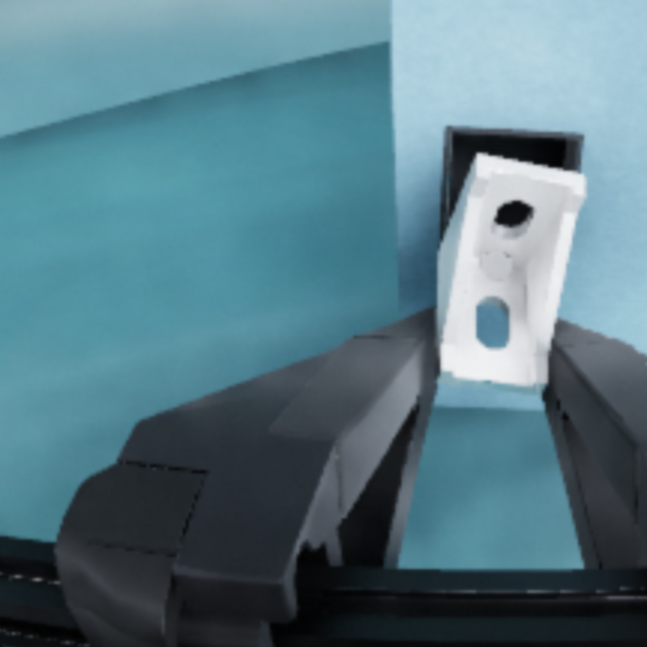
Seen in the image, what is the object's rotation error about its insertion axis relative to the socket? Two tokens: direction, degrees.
clockwise 11
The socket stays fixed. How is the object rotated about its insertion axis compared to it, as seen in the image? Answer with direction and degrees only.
clockwise 11 degrees
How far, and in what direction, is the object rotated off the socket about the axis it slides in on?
11 degrees clockwise
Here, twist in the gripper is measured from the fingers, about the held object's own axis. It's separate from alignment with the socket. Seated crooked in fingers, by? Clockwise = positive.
+14°
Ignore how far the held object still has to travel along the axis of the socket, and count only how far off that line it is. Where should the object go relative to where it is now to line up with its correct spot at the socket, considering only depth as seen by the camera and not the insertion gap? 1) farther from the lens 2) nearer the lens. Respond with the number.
1
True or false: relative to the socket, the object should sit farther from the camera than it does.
True
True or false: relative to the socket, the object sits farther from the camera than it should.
False
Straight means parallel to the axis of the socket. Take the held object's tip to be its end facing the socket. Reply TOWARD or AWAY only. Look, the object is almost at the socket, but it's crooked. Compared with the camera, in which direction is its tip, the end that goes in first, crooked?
TOWARD
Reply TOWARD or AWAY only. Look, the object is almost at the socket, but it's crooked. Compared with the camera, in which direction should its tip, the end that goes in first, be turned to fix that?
AWAY
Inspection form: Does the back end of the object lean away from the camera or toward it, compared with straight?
The back end leans 8° away from the camera.
